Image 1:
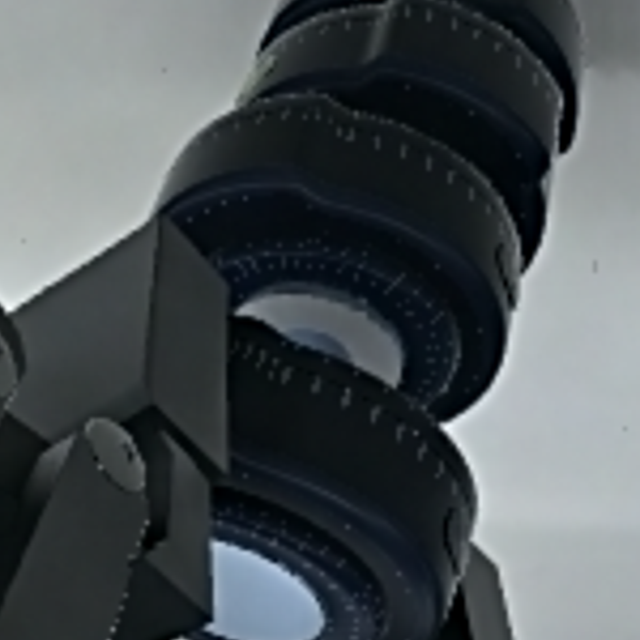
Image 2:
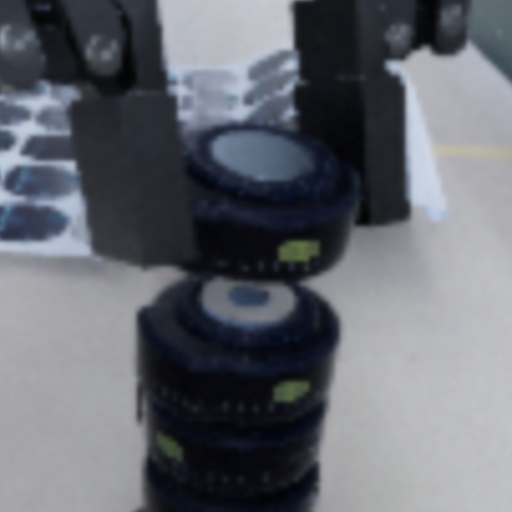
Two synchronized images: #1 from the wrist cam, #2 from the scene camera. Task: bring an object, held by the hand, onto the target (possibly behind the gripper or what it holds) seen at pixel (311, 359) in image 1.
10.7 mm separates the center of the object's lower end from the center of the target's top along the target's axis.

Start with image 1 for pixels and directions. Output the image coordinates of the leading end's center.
(278, 451)
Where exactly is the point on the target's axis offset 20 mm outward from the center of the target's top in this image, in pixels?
(244, 565)
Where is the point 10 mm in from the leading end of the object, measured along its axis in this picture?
(231, 561)
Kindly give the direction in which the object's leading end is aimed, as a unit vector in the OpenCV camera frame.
[0.35, -0.58, 0.74]
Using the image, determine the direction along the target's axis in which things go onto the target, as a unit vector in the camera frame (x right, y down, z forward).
[0.27, -0.55, 0.79]
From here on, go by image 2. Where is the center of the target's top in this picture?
(248, 294)
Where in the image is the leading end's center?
(244, 229)
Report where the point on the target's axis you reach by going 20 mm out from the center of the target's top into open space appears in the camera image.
(261, 172)
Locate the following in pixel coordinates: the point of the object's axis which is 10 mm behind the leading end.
(253, 168)
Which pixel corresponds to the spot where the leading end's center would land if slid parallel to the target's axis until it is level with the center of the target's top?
(237, 293)
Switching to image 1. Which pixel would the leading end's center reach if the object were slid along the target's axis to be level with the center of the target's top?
(312, 346)
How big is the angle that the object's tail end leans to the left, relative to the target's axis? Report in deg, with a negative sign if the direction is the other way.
4
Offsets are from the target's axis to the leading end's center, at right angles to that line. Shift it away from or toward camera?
Away
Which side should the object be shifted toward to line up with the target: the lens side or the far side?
the far side
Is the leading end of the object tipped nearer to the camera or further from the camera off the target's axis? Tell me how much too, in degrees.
nearer, 4°
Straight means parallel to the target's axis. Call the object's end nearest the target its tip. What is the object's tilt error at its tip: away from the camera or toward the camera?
The tip is off by 4° toward the camera.
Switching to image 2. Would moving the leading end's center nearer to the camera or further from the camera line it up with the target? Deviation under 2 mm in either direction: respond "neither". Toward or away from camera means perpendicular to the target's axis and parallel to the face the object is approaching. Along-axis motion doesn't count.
neither
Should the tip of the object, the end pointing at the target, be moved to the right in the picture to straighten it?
Yes
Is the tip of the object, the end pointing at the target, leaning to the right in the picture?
No
